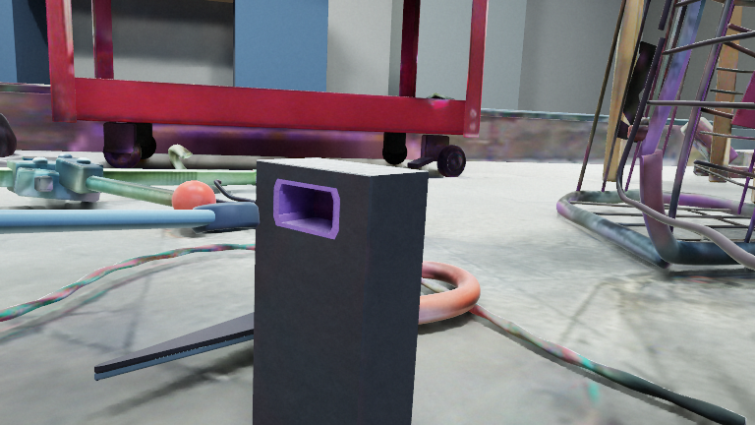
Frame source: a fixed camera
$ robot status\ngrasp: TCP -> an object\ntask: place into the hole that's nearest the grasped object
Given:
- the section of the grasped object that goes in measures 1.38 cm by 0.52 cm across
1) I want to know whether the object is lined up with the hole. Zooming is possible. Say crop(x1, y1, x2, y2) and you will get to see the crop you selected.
crop(0, 10, 400, 410)
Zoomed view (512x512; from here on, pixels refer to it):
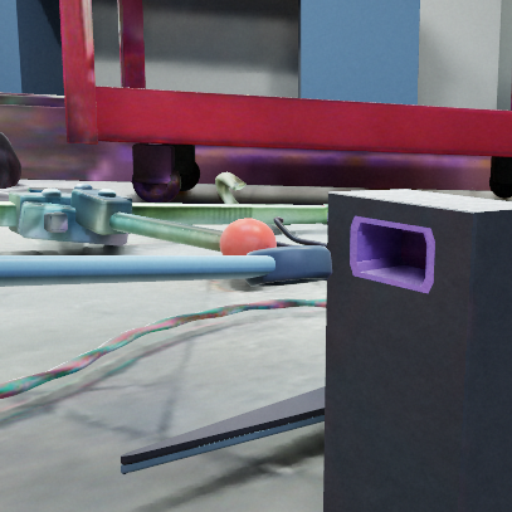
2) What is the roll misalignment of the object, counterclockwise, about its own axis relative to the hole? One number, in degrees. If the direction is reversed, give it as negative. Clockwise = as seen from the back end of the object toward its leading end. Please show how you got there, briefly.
Across its leading end, its midline runs from (319, 251) to (322, 281)
Matched to the hole, that would run from (322, 251) to (319, 281)
So it's rolled about 16° counterclockwise
Answer: 16
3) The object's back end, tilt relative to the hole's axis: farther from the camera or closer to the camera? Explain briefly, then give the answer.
If it were straight, the object would be seen about 52° from end-on
It's seen about 48° from end-on
Its back end leans 52 - 48 = 4° closer to the camera, so its leading end points farther from the camera
Answer: Closer
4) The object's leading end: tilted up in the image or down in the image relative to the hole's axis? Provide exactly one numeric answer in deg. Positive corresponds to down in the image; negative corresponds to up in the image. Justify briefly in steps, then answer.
Leading end at (320, 266)
30 mm back along its center line: (152, 269)
If it were straight, that would be at (146, 289)
The difference has a component of 19.7 px up in the image
At about 7.3 px/mm, that's 19.7 / 7.3 = 2.7 mm
Its back end leans asin(2.7 / 30) = 5° that way, so its leading end points down in the image
Answer: 5
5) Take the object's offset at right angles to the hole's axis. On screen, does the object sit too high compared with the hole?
No
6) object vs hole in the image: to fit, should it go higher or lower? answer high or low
high
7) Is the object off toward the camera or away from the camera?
away from the camera
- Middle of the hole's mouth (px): (390, 253)
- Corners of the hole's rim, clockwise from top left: (357, 221), (427, 233), (425, 287), (356, 271)
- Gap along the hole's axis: 14.8 mm
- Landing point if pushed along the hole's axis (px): (383, 257)
